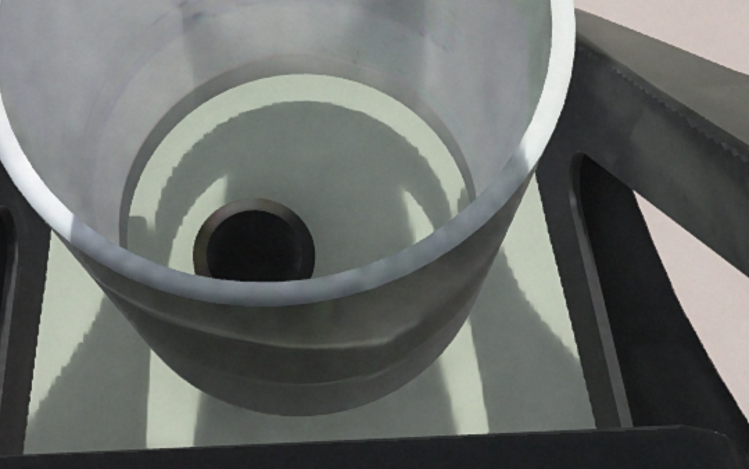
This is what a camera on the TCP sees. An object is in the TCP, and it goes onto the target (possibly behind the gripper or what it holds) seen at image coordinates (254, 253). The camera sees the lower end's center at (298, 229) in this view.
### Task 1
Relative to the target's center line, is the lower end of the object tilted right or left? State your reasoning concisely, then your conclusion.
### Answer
Lower end at (298, 229)
50 mm back along its center line: (275, 59)
If it were straight, that would be at (326, 50)
The difference has a component of 50.1 px left
At about 10.27 px/mm, that's 50.1 / 10.27 = 4.9 mm
Its tail end leans asin(4.9 / 50) = 6° that way, so its lower end points right
So: right
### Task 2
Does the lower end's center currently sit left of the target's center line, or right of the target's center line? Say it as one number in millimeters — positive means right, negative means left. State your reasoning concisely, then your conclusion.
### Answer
Lower end at (298, 229), target at (254, 253)
Gap along the axis ≈ 3.4 mm
Pushed straight on, it lands at (297, 237)
Its miss has a component of 41.7 px right
Scale that way ≈ 6.81 px/mm
Offset = 41.7 / 6.81 = 6.1 mm
So: 6.1
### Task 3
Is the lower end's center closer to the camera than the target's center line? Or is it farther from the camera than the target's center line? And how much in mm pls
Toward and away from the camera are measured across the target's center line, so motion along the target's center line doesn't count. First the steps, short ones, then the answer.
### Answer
Lower end at (298, 229), target at (254, 253)
Gap along the axis ≈ 3.4 mm
Pushed straight on, it lands at (297, 237)
Its miss has a component of 20.0 px farther from the camera
Scale that way ≈ 6.41 px/mm
Offset = 20.0 / 6.41 = 3.1 mm
So: 3.1 mm farther
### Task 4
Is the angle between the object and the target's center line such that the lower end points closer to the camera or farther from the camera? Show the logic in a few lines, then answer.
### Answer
If it were straight, the object would be seen about 21° from end-on
It's seen about 20° from end-on
Its tail end leans 21 - 20 = 1° closer to the camera, so its lower end points farther from the camera
So: farther
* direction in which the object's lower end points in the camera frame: [0.06, 0.31, 0.95]
